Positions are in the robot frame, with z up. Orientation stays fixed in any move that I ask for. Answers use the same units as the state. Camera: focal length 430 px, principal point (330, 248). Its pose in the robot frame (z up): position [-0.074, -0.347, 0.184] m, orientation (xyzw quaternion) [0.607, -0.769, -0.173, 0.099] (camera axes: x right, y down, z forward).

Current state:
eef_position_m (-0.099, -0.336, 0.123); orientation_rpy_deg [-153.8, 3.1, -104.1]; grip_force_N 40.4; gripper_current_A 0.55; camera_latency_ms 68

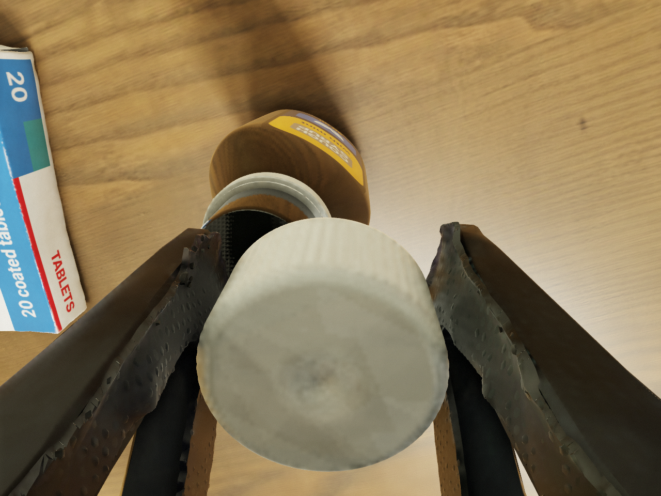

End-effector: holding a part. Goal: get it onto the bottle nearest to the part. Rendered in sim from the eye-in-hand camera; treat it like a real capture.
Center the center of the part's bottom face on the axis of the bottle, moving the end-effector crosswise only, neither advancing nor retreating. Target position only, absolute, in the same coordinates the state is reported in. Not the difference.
(-0.097, -0.320, 0.123)

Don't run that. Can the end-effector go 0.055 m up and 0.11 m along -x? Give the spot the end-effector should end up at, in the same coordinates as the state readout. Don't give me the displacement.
(-0.209, -0.336, 0.178)
